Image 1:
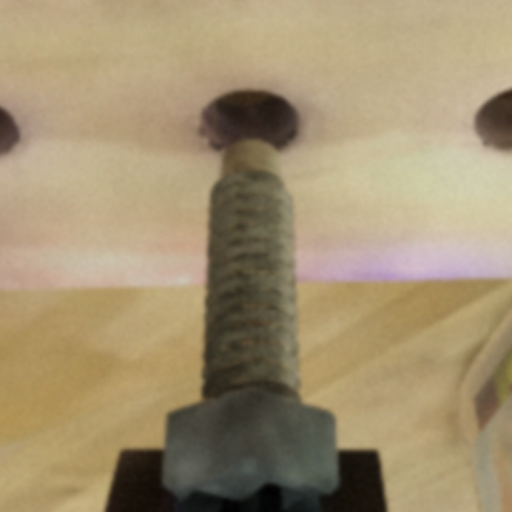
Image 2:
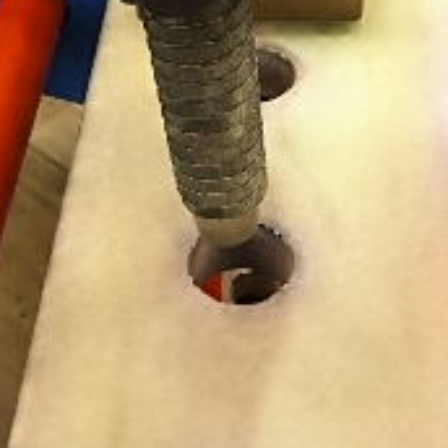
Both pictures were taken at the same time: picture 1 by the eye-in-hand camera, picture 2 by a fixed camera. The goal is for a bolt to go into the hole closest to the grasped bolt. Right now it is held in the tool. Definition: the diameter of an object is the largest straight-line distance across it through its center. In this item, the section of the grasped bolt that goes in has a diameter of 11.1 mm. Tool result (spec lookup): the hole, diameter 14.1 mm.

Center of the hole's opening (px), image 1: [248, 124]
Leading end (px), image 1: [251, 157]
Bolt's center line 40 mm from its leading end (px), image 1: [250, 421]
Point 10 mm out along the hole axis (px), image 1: [250, 179]
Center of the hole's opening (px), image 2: [240, 261]
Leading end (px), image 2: [228, 224]
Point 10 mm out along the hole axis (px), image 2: [239, 212]
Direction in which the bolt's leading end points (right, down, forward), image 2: [0.12, 0.65, 0.75]
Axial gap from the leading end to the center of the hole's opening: 7.5 mm
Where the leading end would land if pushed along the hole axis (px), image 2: [229, 260]
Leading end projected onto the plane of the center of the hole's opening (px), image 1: [250, 117]
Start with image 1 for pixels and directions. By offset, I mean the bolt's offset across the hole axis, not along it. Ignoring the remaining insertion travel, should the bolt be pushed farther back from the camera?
Yes.
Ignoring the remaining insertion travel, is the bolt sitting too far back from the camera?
No.
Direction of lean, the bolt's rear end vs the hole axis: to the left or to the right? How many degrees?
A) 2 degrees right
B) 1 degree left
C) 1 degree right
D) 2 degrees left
D
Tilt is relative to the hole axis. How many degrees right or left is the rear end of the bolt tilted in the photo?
2° left.
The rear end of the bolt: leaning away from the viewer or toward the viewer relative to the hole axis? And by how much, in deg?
Toward, 4 degrees
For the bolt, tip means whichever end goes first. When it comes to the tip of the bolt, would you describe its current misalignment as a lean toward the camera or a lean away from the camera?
Away
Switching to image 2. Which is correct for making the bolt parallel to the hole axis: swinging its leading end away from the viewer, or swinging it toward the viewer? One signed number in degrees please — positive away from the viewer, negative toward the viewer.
-1
